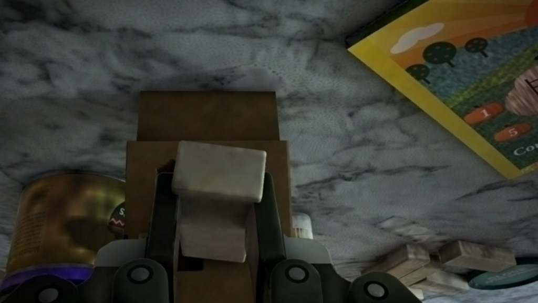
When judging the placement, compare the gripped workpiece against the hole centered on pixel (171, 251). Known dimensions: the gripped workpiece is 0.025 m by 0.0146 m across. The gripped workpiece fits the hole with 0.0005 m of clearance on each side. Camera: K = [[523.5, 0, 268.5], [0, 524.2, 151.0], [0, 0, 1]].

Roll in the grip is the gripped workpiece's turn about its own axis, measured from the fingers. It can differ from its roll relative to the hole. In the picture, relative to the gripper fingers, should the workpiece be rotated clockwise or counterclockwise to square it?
It should be rotated counterclockwise.
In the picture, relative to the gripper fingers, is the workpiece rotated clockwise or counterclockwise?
It's rotated clockwise.
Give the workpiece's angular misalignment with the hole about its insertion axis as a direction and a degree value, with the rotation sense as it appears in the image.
clockwise 8.2 deg
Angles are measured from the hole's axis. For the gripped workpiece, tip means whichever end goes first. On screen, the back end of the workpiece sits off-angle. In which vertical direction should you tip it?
Down
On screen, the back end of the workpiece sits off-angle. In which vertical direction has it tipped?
Up
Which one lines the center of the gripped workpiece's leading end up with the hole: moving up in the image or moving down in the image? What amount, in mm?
Down, 3.8 mm
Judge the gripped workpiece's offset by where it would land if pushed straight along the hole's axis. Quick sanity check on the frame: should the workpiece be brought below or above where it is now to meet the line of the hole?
Below
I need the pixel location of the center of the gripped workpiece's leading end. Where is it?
[215, 242]
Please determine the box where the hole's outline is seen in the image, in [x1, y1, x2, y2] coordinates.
[137, 231, 203, 272]
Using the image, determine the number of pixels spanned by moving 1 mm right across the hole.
2.5
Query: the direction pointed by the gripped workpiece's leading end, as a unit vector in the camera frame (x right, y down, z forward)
[-0.11, 0.43, 0.90]
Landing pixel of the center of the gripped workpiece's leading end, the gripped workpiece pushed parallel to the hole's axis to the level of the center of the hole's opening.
[215, 242]
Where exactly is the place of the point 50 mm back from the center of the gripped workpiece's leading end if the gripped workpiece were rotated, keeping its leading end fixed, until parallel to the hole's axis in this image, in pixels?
[216, 229]
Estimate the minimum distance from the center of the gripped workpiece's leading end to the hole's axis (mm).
18.3 mm
